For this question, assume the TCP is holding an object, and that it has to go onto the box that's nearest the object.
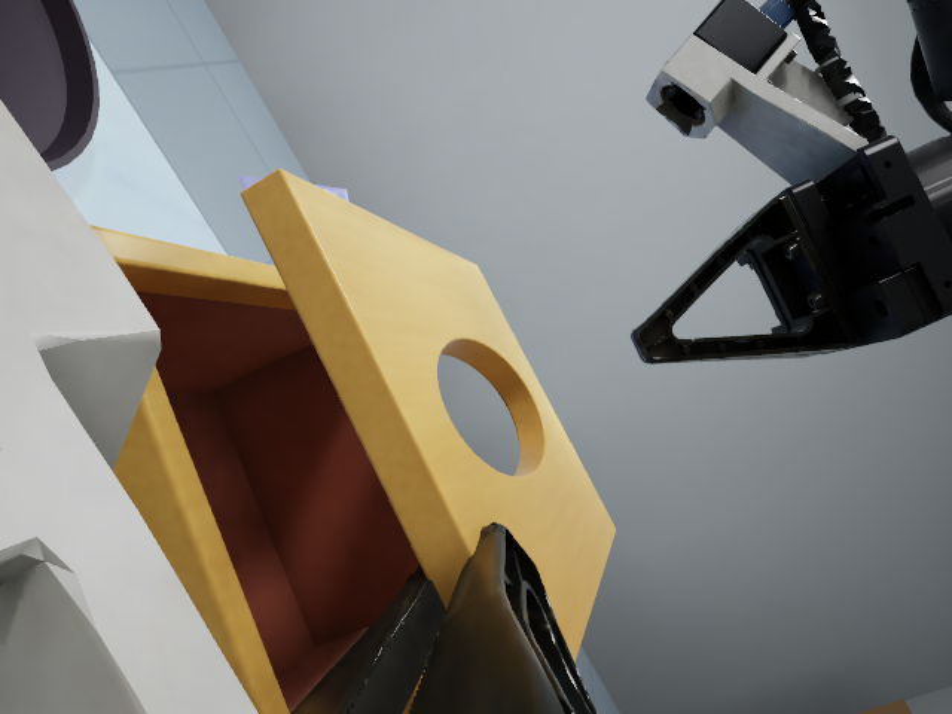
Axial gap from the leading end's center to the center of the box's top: 30.1 mm
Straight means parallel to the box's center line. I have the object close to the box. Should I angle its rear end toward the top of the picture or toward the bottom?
Bottom
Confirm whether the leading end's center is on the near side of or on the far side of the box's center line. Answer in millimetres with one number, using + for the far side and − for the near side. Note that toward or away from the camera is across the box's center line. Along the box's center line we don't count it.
0.0
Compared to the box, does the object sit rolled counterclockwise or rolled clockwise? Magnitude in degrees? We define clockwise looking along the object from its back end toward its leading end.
0°
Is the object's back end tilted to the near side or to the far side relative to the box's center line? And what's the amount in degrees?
0°
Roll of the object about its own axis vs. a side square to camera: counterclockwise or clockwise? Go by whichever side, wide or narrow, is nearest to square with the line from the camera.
Clockwise
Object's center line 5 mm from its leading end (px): x=488, y=414
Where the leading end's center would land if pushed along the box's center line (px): x=371, y=467
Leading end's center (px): x=471, y=423
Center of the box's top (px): x=371, y=468
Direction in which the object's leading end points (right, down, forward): [-0.86, 0.47, 0.21]
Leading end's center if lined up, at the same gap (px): x=471, y=424
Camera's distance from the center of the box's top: 21.2 cm
